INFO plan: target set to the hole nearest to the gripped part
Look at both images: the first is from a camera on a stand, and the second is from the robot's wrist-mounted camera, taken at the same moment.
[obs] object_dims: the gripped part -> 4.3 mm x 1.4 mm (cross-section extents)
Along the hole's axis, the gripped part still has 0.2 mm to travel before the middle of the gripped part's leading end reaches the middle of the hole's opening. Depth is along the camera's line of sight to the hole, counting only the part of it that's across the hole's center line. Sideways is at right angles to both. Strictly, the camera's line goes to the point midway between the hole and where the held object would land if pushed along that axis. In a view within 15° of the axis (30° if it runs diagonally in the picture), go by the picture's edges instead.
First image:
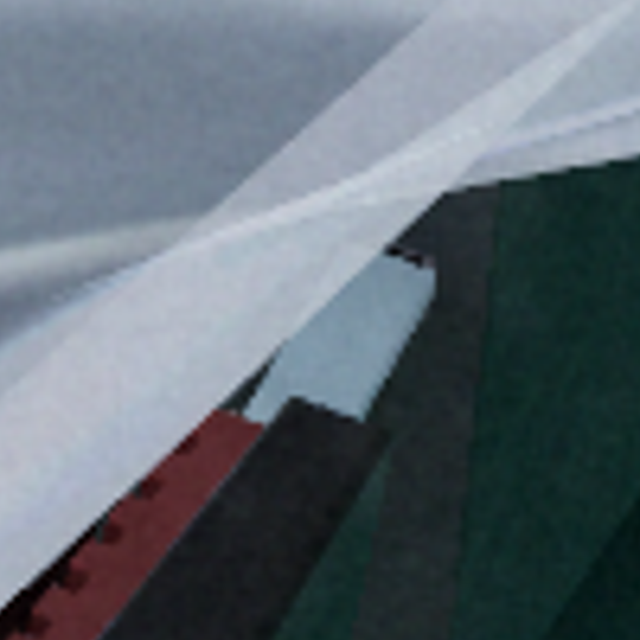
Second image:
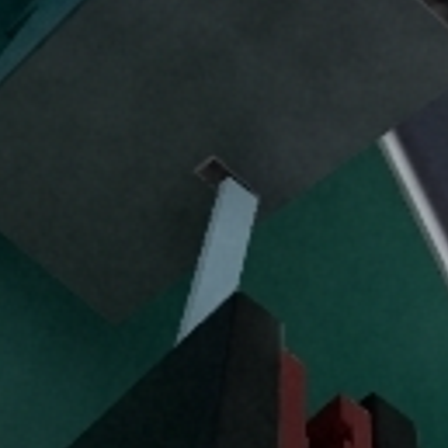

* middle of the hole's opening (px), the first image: (358, 261)
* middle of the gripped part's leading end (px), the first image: (389, 267)
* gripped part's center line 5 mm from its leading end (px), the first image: (347, 339)
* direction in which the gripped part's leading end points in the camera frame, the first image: [0.37, -0.64, 0.67]
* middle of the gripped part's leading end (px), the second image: (239, 190)
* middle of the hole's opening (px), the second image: (226, 183)
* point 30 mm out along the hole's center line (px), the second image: (125, 432)
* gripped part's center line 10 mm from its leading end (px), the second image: (220, 265)
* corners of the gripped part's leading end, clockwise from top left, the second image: (221, 182), (229, 176), (258, 199), (250, 205)
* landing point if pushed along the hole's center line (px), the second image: (240, 189)
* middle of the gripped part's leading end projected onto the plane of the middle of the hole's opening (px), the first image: (391, 264)
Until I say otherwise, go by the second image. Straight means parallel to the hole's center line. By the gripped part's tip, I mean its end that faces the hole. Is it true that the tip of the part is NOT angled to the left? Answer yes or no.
no
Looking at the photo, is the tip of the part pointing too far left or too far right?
It's pointing too far left.
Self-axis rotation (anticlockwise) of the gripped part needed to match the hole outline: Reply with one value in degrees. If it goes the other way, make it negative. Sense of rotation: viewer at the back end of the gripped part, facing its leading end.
2
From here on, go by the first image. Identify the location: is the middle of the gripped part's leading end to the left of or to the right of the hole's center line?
right
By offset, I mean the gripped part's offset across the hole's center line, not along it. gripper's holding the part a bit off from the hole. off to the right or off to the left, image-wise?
to the right
